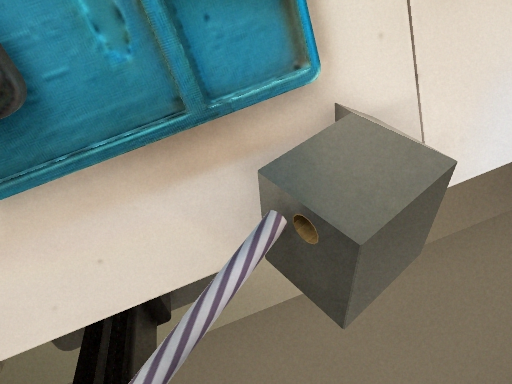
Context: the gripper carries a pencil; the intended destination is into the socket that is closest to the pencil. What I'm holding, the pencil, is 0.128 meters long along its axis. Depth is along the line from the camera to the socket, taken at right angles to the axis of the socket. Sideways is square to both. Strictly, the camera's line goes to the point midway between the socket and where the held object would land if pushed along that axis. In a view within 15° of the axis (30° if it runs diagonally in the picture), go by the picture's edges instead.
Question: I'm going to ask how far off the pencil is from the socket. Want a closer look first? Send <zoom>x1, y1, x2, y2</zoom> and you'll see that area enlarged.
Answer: <zoom>180, 150, 360, 330</zoom>
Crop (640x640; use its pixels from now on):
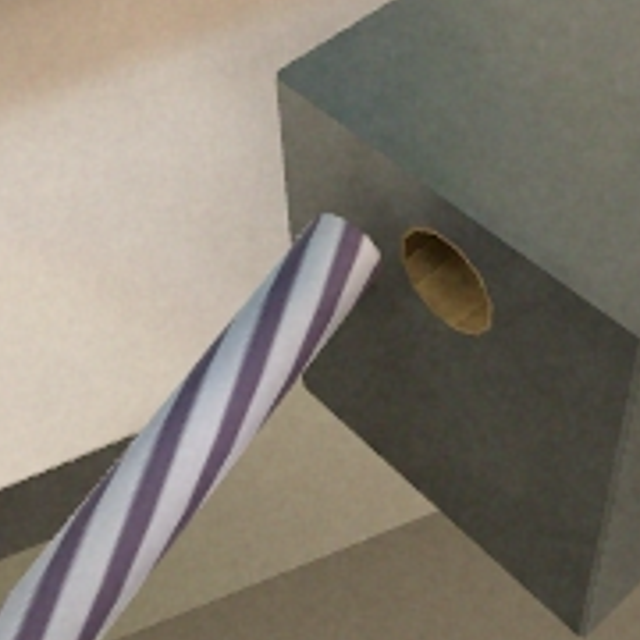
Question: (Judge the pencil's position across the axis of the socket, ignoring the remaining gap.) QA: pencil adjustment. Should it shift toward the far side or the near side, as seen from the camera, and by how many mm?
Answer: Near side, 4.7 mm
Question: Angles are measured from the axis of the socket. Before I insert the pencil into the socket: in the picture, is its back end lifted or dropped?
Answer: Dropped
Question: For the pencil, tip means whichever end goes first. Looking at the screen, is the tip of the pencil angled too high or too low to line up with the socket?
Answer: Too high
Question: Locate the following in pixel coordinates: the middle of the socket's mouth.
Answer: [445, 281]
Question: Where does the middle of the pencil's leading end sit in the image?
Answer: [348, 241]
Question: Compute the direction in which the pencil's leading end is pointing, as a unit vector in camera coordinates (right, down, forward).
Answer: [0.58, -0.68, 0.45]
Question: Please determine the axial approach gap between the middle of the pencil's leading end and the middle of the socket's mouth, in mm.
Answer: 2.8
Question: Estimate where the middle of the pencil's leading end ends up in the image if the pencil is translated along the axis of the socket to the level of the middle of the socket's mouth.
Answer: [371, 225]
